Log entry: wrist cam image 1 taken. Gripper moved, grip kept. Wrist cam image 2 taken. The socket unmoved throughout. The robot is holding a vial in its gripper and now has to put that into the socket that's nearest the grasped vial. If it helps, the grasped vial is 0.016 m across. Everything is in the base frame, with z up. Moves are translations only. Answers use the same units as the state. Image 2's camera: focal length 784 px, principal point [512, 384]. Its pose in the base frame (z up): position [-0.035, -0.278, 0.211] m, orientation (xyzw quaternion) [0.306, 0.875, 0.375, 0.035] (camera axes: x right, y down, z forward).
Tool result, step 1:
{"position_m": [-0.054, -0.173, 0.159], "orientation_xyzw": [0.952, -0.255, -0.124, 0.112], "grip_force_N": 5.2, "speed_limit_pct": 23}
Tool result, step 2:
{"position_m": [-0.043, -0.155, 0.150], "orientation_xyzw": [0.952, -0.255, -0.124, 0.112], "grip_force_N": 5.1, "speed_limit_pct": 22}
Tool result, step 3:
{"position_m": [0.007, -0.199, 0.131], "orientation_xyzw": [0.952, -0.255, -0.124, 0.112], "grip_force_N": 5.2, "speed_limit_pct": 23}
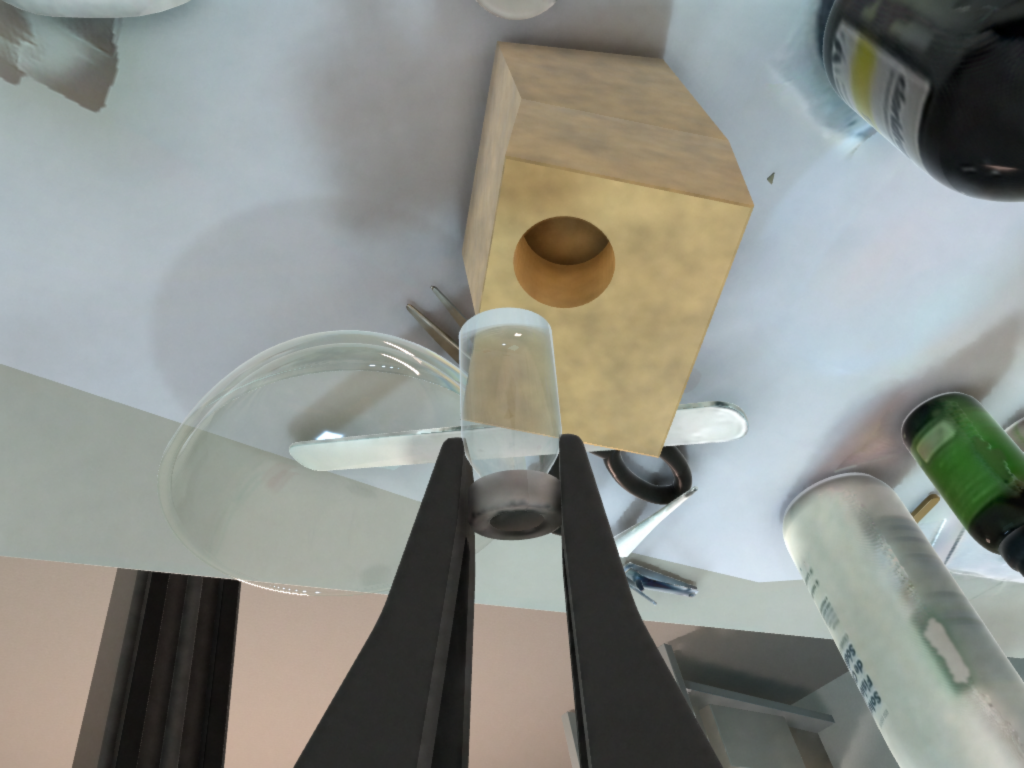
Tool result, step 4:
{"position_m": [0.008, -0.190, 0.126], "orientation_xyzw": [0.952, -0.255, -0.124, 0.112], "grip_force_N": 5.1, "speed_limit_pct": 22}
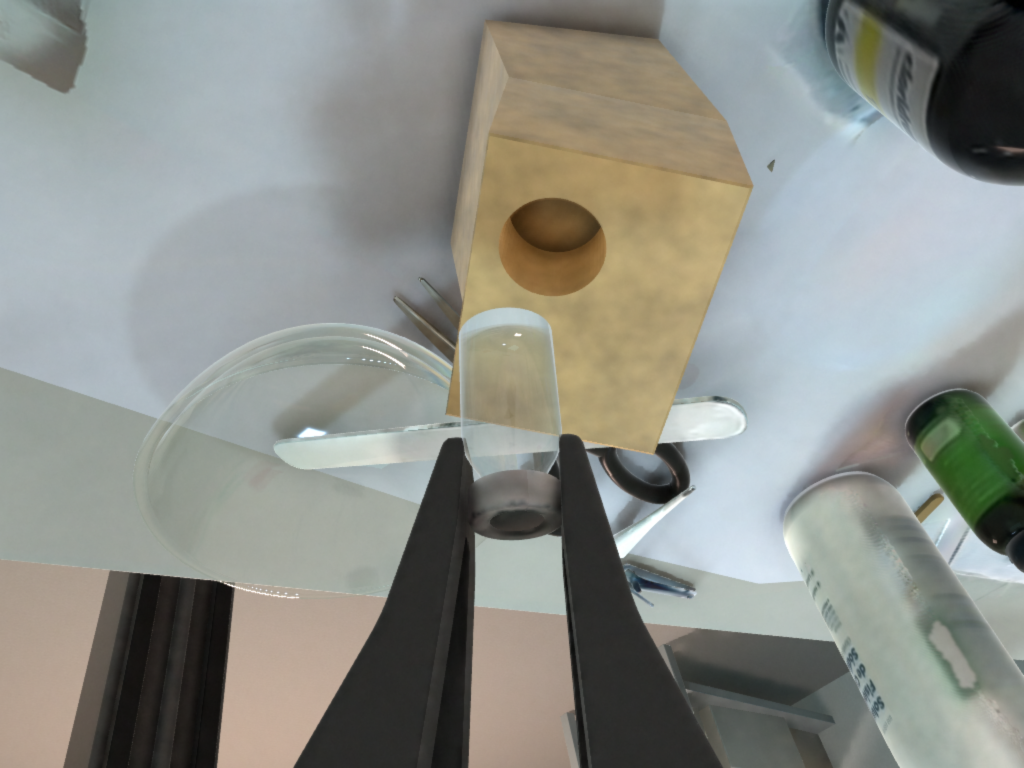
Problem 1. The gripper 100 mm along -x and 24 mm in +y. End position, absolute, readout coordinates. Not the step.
[-0.092, -0.166, 0.126]

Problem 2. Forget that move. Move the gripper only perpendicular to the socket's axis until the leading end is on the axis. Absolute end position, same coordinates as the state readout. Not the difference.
[0.002, -0.188, 0.127]

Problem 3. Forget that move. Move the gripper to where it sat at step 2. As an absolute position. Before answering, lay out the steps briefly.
Now at [0.008, -0.190, 0.126]
Move by [-0.051, 0.035, 0.024]
x: 0.008 - 0.051 = -0.043
y: -0.190 + 0.035 = -0.155
z: 0.126 + 0.024 = 0.150
Answer: [-0.043, -0.155, 0.150]
